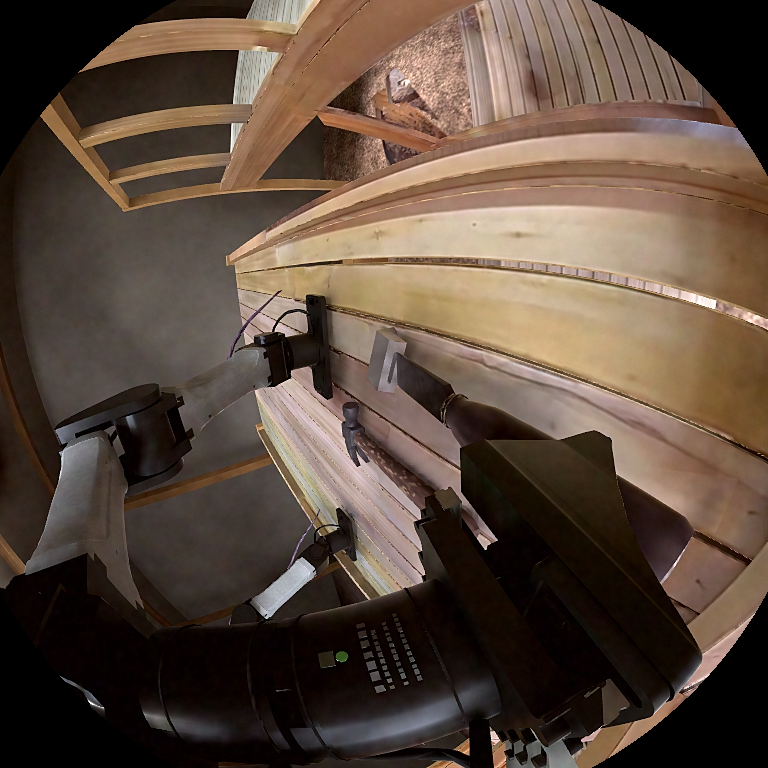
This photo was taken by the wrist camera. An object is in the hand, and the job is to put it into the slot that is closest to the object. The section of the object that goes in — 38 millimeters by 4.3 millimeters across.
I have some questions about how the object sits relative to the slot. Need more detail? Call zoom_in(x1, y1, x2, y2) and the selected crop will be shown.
zoom_in(340, 320, 490, 470)
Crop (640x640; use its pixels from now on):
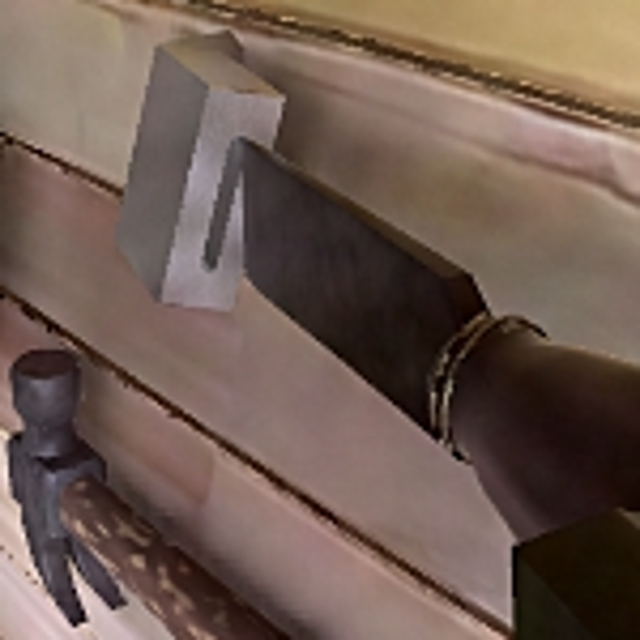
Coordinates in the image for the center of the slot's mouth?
x=223, y=205
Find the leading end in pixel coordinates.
x=243, y=207
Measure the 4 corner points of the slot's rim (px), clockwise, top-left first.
x=231, y=135, x=248, y=138, x=215, y=272, x=198, y=271
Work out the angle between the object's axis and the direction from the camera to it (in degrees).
27°
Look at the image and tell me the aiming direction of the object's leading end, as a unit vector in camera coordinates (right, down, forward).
[-0.33, -0.31, 0.89]
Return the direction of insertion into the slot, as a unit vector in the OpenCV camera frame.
[-0.30, -0.38, 0.87]
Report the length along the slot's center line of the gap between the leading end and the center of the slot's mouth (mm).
16 mm
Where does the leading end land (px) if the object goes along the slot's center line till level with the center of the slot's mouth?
x=223, y=187
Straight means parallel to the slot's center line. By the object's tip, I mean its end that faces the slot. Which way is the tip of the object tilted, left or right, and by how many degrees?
Left, 2 degrees
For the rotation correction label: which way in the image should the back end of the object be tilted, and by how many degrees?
Left, 2°
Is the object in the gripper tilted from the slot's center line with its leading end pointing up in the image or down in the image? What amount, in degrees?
Down, 4°
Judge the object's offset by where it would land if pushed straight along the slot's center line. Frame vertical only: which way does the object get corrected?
Toward the bottom
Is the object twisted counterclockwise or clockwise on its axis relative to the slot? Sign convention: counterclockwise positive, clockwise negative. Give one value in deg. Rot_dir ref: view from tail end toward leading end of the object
+15
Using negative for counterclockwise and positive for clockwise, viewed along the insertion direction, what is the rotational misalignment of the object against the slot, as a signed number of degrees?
-15°
